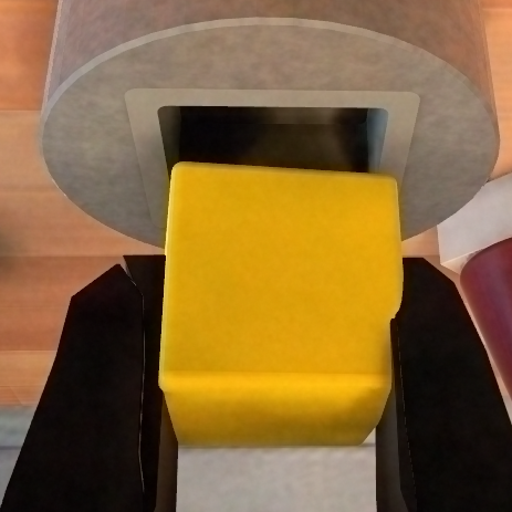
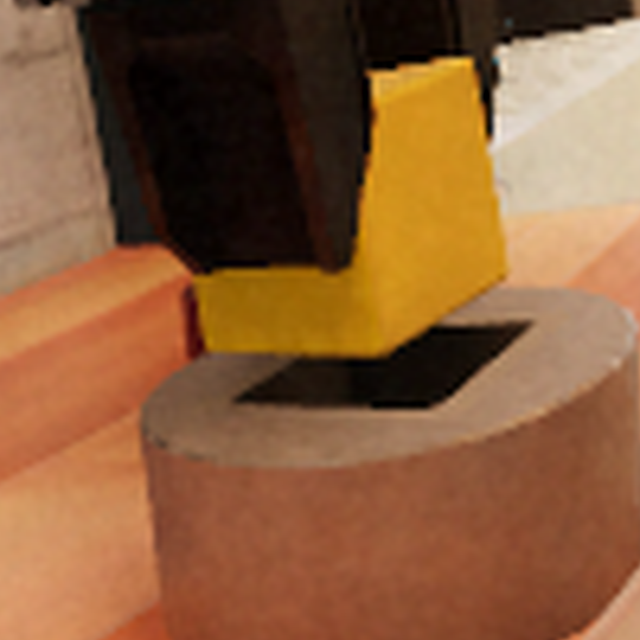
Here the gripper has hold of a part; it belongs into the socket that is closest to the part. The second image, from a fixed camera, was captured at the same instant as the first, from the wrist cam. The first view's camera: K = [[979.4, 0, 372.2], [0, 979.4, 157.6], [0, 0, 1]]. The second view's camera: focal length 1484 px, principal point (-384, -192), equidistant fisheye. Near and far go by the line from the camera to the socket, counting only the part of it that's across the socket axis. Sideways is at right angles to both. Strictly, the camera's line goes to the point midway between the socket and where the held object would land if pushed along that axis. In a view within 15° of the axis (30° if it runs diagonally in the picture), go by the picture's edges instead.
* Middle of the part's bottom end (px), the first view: (273, 215)
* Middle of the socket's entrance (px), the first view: (274, 166)
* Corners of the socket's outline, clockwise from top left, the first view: (156, 105), (389, 108), (370, 216), (175, 216)
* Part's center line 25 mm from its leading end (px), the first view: (273, 387)
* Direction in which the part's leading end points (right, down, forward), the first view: [-0.05, -0.86, 0.50]
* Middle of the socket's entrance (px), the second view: (386, 364)
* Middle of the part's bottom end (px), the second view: (360, 317)
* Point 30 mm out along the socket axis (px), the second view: (353, 134)
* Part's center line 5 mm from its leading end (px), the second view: (354, 280)
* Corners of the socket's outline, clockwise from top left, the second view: (224, 404), (345, 327), (538, 320), (435, 409)
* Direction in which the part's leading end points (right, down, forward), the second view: [0.20, 0.96, -0.18]
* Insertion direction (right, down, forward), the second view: [0.18, 0.97, -0.16]
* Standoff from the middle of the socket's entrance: 6.3 mm
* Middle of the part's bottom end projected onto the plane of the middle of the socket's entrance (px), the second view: (366, 364)
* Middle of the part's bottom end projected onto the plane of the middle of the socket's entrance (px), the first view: (274, 177)
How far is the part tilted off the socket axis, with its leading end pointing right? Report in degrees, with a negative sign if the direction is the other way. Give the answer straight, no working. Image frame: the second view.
1.5
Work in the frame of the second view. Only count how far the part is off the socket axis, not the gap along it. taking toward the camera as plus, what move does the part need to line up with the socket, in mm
+1.6 mm
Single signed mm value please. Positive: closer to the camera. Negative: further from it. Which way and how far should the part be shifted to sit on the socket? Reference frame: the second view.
1.6
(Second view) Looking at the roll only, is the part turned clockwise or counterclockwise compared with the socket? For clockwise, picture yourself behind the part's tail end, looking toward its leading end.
Clockwise
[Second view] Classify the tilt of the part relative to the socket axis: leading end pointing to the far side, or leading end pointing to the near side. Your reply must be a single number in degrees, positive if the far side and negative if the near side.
-0.6
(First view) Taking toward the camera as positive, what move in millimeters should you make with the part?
3.0 mm
